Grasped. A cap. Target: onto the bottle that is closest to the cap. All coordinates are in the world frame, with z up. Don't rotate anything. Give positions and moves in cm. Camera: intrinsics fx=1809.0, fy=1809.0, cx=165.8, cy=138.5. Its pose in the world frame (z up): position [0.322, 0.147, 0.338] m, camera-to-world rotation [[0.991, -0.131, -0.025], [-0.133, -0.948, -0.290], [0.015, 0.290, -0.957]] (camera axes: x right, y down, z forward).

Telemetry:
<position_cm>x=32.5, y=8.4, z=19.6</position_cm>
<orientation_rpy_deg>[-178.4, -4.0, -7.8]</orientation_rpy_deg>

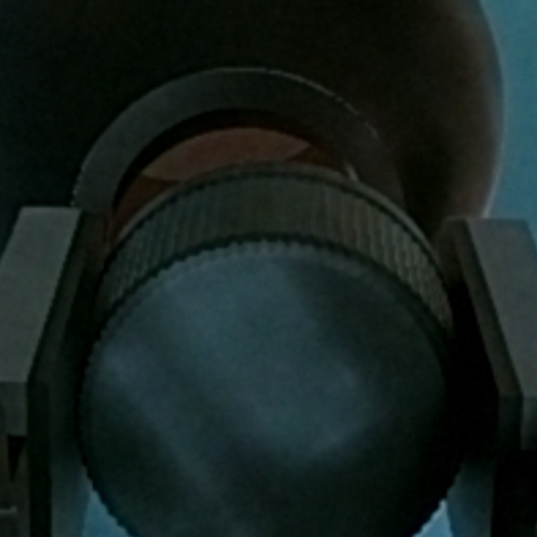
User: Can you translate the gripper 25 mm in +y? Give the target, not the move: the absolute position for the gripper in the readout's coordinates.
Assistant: x=32.5, y=10.9, z=19.6
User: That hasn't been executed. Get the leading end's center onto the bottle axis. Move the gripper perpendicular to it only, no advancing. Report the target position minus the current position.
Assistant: x=-0.1, y=0.2, z=0.0
